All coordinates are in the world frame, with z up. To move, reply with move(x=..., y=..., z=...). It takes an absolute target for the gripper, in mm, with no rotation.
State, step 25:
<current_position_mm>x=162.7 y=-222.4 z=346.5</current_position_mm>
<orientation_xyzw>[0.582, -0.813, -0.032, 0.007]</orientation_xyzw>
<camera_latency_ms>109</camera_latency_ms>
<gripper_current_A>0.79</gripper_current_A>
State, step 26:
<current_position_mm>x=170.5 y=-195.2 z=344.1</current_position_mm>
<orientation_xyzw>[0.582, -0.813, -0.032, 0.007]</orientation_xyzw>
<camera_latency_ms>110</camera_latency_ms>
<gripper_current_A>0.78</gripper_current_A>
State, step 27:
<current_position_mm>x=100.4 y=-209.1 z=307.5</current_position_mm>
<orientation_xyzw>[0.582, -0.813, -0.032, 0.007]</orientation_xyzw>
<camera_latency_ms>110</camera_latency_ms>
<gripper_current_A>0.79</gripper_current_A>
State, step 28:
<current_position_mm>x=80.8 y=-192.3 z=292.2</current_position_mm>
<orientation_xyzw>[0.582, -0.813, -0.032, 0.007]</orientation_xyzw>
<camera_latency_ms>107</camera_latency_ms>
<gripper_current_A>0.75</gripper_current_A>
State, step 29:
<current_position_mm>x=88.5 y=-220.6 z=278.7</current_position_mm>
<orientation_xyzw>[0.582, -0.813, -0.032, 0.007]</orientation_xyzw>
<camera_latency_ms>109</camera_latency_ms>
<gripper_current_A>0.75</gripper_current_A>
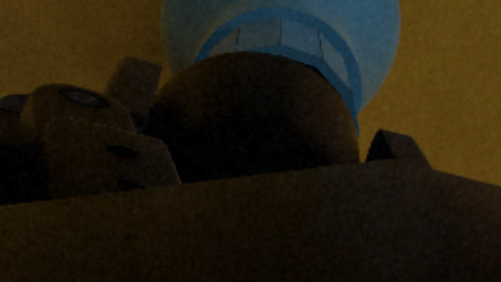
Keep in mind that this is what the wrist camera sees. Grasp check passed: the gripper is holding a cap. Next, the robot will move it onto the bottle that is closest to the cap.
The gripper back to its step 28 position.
move(x=80.8, y=-192.3, z=292.2)

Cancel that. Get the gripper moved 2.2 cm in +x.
move(x=110.5, y=-220.6, z=278.7)
